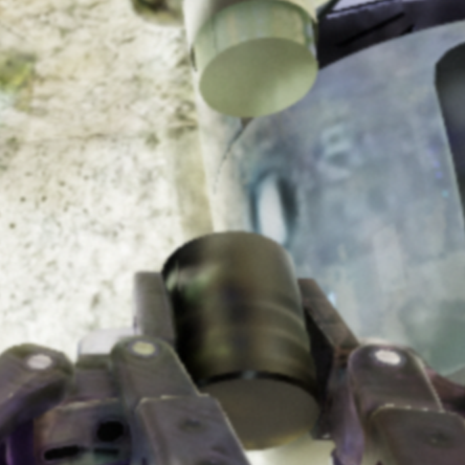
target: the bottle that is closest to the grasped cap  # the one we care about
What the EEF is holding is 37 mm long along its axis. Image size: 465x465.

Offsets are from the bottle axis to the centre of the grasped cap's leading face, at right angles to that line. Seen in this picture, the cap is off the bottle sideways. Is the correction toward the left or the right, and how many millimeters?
Toward the right, 11.9 mm
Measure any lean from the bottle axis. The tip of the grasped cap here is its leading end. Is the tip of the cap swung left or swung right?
It's swung left.
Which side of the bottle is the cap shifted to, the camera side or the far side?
The far side, 15.4 mm.
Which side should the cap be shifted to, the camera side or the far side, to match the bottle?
The camera side, 15.4 mm.
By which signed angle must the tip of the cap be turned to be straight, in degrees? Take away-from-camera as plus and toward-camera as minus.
-15°
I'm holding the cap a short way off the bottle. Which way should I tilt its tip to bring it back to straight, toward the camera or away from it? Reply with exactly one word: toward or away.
toward
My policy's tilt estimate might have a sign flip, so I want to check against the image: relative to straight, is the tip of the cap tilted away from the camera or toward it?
The tip is tilted away from the camera.
